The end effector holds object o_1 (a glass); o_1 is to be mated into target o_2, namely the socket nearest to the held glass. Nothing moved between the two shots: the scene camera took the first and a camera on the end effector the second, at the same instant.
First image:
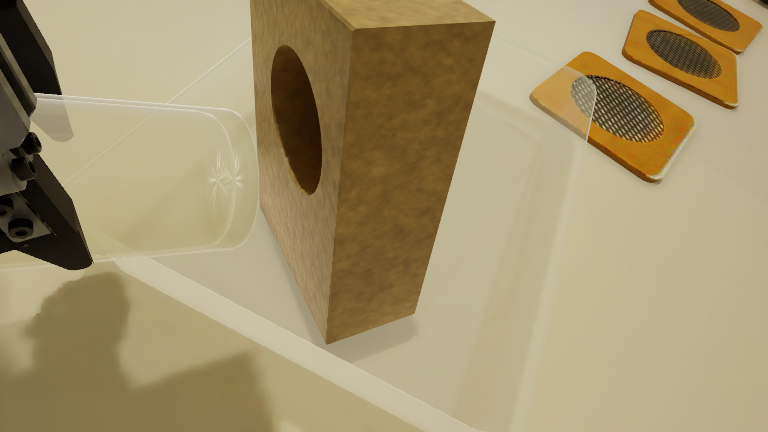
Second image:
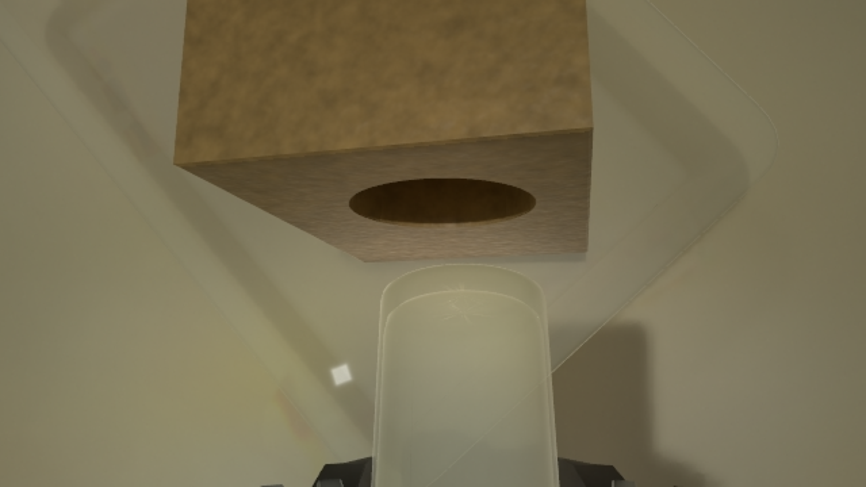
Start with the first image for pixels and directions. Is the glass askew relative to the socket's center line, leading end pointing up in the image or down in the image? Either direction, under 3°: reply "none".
down

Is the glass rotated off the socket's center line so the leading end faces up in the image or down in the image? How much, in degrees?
down, 10°

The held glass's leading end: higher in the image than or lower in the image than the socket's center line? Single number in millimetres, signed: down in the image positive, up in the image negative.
21

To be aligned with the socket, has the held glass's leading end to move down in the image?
no

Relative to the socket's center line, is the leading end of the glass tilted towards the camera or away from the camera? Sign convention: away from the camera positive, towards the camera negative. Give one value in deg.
10

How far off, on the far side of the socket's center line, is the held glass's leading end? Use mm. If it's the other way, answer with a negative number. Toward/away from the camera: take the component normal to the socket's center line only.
11

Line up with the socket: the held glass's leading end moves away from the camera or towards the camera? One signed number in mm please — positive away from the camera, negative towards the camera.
-11
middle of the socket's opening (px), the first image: [293, 122]
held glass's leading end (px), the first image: [235, 179]
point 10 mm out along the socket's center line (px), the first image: [272, 126]
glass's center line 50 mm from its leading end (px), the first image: [109, 180]
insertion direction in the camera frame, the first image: [0.88, -0.22, 0.43]
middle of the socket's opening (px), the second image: [442, 206]
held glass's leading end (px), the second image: [462, 293]
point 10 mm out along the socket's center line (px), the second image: [442, 233]
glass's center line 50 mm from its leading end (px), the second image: [464, 426]
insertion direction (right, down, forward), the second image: [0.00, -0.98, 0.21]
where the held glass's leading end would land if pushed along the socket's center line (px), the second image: [461, 221]
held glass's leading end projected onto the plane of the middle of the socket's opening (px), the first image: [295, 169]

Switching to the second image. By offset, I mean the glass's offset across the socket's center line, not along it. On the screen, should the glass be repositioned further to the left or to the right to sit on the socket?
It should be repositioned further to the left.
